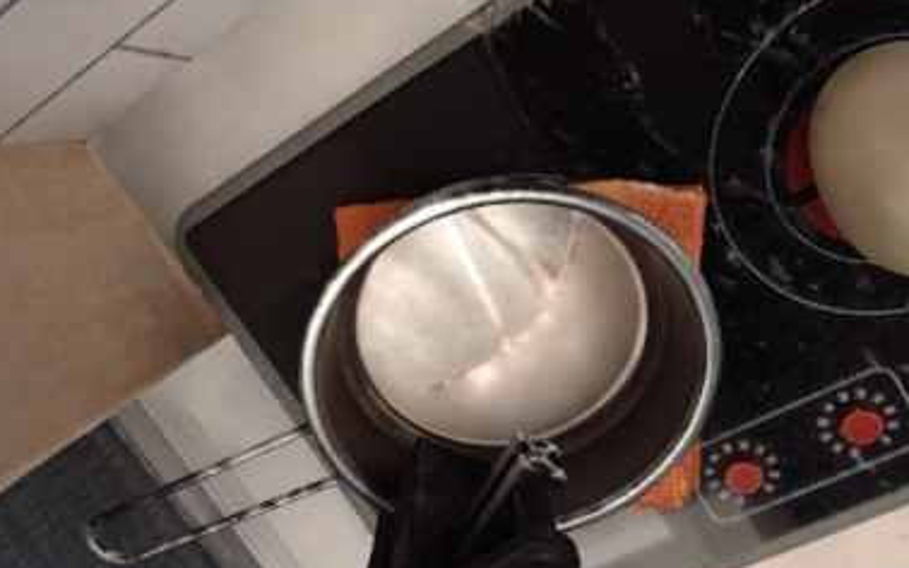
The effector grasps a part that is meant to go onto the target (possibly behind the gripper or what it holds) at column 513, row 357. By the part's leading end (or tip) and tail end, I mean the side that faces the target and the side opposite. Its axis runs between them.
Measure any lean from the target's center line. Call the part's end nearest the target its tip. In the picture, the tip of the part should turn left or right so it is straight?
right
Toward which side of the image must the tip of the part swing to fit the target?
Right
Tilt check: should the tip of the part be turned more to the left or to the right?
right
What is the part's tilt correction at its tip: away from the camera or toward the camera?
The tip needs 9° away from the camera.
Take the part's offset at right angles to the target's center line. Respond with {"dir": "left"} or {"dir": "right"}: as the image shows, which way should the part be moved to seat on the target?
{"dir": "right"}
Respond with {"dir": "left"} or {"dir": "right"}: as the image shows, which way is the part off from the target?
{"dir": "left"}
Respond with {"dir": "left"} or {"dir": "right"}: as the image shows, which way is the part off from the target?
{"dir": "left"}
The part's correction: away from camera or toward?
Away from the camera.
